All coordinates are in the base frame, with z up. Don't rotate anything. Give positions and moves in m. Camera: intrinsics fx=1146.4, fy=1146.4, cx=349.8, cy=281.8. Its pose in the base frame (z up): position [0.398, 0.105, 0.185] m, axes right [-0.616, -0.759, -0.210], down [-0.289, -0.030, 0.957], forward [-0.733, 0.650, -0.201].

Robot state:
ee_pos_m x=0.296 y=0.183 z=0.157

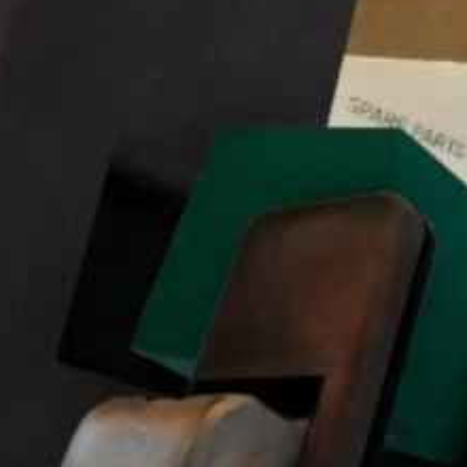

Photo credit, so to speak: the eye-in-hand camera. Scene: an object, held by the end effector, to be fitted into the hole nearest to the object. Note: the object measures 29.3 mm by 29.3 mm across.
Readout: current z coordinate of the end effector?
0.157 m
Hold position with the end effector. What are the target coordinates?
x=0.296 y=0.183 z=0.157
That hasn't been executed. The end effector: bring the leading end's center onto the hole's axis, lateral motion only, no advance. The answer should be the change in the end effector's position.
x=0.000 y=0.000 z=0.000
